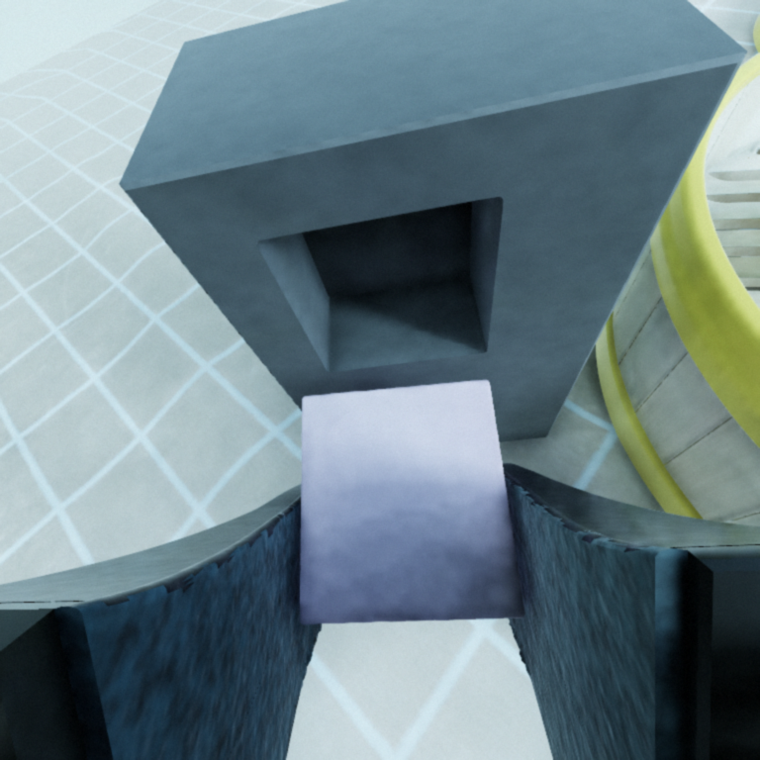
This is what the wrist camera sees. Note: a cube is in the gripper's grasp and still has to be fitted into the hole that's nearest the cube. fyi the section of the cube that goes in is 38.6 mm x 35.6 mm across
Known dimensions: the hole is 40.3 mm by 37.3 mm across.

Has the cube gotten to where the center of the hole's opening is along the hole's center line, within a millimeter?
no

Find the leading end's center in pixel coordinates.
[400, 410]

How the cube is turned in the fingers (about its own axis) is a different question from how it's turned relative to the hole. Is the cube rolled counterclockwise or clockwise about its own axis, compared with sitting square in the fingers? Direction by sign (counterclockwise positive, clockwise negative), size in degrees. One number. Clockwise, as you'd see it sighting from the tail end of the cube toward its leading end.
+0.6

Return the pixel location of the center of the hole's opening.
[393, 307]

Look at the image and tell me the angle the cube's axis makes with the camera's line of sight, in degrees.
74.4°

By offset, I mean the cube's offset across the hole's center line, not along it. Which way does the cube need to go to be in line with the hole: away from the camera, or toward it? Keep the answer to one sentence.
It needs to go toward the camera.

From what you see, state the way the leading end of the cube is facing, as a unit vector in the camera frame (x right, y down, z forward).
[-0.05, -0.94, 0.34]

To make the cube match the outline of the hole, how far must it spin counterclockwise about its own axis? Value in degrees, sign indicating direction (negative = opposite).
+1.9

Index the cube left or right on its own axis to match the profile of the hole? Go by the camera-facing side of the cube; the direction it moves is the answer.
left

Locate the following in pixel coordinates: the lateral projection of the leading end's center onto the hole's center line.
[397, 348]

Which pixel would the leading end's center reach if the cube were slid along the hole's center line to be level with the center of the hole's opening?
[397, 375]

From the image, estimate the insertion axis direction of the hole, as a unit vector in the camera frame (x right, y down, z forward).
[-0.05, -0.86, 0.51]

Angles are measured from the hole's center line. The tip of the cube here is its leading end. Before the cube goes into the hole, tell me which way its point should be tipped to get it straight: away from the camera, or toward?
Away

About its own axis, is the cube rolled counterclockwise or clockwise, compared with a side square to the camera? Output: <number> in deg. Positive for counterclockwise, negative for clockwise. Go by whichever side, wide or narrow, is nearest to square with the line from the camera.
+3.5

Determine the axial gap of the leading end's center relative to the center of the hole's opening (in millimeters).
9 mm

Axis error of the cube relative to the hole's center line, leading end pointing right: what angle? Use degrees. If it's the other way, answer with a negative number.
+1.0

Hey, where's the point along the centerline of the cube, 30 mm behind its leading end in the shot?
[410, 550]
